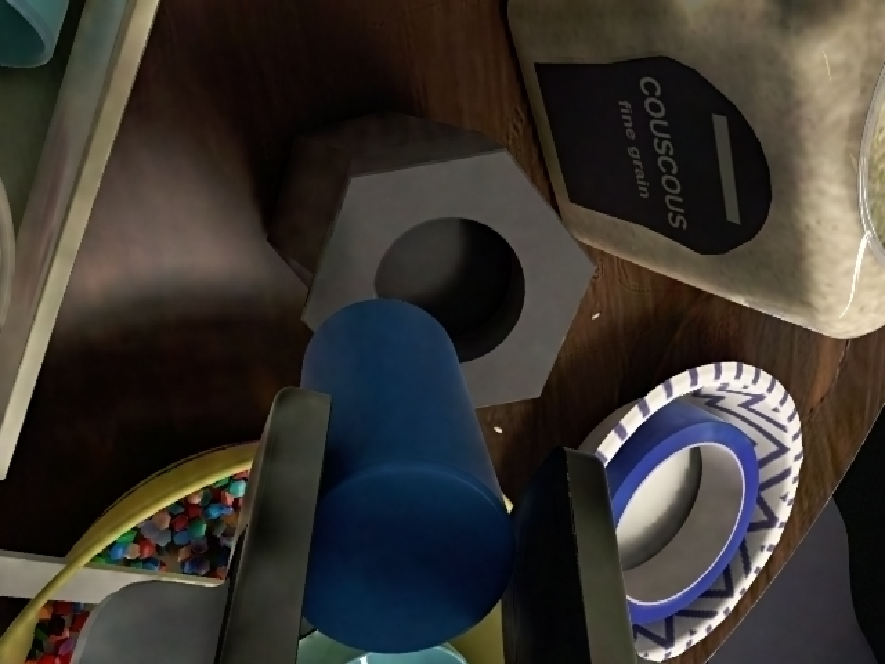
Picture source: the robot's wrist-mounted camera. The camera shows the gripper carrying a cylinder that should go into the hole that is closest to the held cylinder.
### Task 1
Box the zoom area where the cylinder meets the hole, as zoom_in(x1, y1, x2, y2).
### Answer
zoom_in(60, 160, 540, 640)
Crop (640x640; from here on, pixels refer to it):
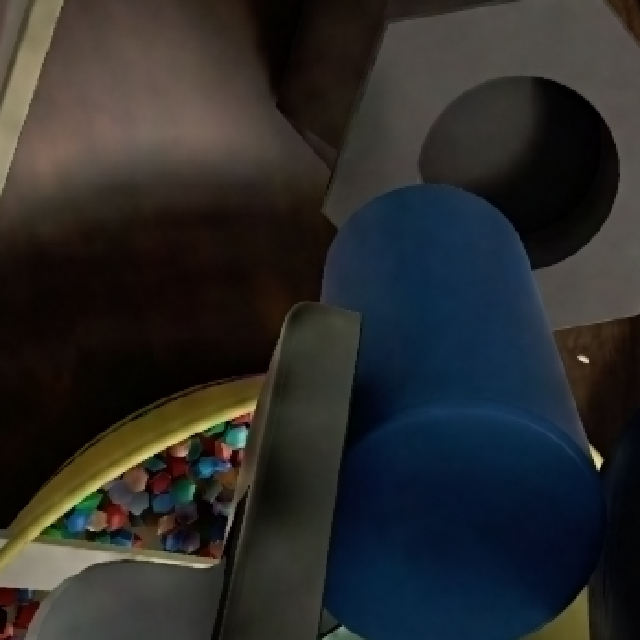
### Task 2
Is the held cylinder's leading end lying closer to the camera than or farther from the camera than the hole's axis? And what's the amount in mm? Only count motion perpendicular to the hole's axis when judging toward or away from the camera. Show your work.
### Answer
Leading end at (426, 278), hole at (519, 176)
Gap along the axis ≈ 29.8 mm
Pushed straight in, it lands at (425, 216)
Its miss has a component of 22.9 px farther from the camera
Scale that way ≈ 5.64 px/mm
Offset = 22.9 / 5.64 = 4.1 mm
Final answer: 4.1 mm farther
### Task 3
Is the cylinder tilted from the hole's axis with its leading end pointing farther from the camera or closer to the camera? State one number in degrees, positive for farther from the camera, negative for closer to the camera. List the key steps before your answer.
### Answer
If it were straight, the cylinder would be seen about 21° from end-on
It's seen about 24° from end-on
Its rear end leans 24 - 21 = 3° farther from the camera, so its leading end points closer to the camera
Final answer: -3
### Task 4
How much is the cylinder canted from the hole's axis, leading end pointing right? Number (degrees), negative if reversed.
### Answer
-1
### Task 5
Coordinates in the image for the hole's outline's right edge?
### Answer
(618, 159)
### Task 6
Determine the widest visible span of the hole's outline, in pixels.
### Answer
203
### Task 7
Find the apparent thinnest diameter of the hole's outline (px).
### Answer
194
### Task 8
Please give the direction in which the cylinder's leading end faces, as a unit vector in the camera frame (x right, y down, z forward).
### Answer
[-0.11, -0.37, 0.92]
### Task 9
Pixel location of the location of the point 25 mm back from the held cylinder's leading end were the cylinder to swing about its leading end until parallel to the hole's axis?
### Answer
(429, 351)
